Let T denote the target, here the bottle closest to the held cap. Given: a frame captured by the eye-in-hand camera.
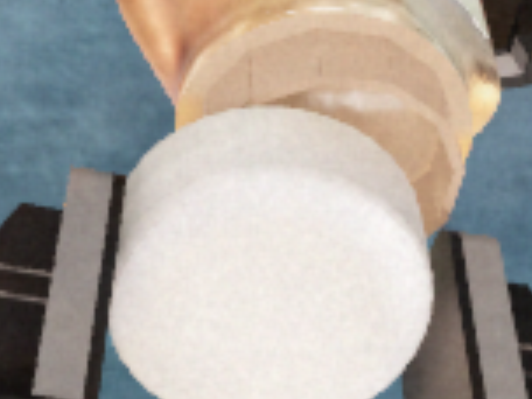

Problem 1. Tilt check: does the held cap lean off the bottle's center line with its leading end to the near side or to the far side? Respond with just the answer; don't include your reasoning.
Far side
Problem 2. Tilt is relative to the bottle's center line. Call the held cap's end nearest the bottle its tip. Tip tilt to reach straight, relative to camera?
8° toward the camera.
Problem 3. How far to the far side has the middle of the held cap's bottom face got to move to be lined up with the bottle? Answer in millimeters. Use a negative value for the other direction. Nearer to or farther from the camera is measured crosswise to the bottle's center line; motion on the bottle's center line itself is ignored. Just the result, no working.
-5
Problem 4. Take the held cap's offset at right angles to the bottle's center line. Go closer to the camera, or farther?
Closer.
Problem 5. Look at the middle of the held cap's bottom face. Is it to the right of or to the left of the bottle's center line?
Left
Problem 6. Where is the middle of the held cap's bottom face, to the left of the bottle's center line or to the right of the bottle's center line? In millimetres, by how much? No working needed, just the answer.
9 mm left
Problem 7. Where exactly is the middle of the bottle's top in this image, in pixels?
(329, 184)
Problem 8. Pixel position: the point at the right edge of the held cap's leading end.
(422, 227)
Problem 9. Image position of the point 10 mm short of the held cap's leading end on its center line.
(269, 285)
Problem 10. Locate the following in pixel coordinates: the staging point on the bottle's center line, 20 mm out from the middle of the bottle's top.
(338, 294)
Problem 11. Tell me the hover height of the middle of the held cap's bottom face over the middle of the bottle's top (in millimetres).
5
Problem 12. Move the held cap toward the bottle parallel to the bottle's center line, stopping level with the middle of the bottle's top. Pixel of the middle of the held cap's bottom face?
(265, 212)
